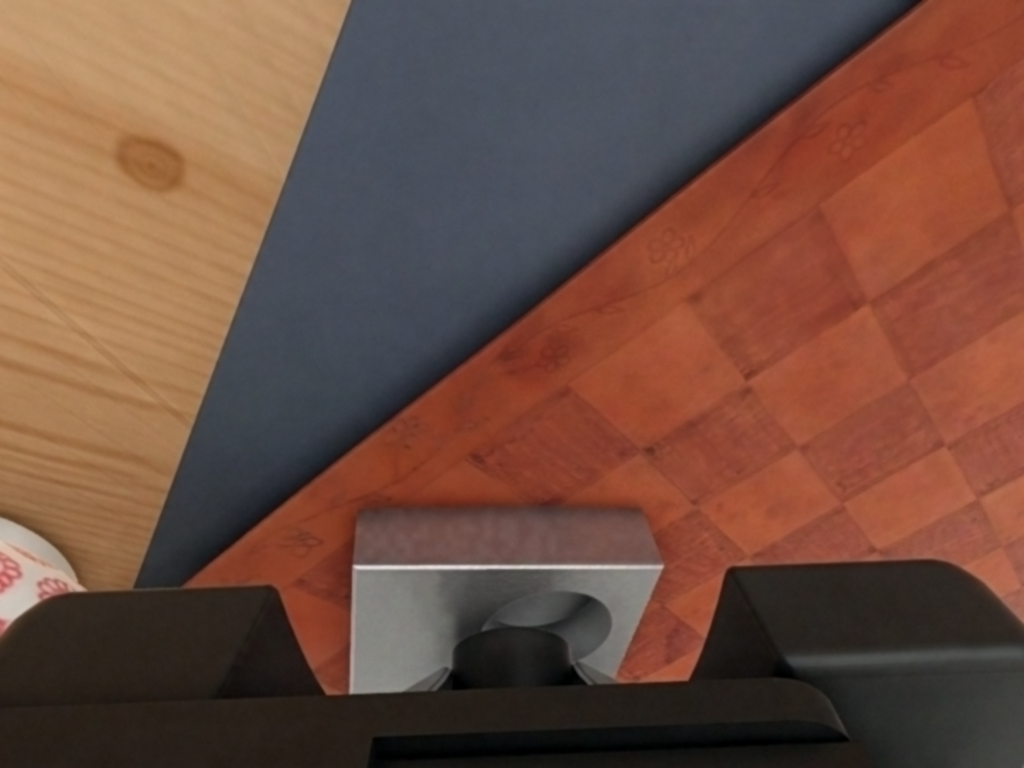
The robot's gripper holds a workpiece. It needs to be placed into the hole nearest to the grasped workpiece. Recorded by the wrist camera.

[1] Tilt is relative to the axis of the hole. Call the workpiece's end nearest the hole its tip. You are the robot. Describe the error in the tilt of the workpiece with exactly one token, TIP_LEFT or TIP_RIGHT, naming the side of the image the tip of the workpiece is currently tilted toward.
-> TIP_RIGHT

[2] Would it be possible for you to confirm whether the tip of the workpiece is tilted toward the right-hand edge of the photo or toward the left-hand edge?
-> It is tilted toward the right-hand edge.

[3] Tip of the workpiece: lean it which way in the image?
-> Left

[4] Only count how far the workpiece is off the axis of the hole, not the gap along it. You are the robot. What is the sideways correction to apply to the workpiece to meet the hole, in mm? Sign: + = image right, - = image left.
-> +9.3 mm

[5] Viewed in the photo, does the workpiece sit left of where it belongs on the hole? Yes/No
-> Yes

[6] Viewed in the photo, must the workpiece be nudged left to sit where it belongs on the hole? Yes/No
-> No

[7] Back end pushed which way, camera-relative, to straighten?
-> Toward the camera.

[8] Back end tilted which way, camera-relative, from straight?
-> Away from the camera.
